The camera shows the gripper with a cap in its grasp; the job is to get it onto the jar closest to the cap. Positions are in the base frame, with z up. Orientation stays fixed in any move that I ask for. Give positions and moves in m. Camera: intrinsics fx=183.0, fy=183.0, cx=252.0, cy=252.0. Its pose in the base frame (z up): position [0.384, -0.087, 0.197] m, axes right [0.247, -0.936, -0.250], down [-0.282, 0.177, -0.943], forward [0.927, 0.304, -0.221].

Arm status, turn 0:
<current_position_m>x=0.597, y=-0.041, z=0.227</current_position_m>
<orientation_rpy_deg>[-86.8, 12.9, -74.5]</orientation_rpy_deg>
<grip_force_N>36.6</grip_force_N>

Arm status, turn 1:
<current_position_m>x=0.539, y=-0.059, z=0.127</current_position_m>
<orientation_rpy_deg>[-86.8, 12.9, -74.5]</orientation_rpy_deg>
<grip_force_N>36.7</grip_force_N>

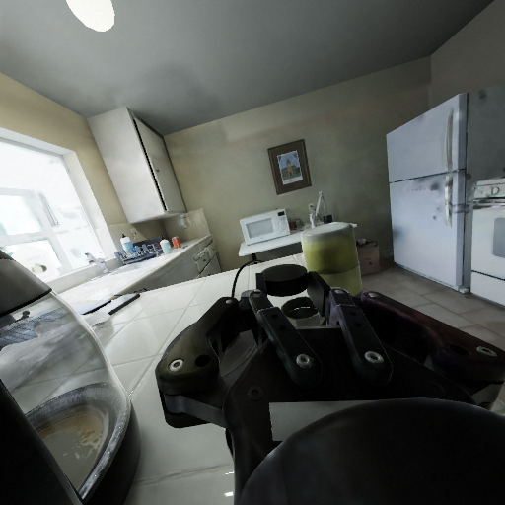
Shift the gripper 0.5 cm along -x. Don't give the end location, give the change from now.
x=-0.005, y=0.000, z=0.000
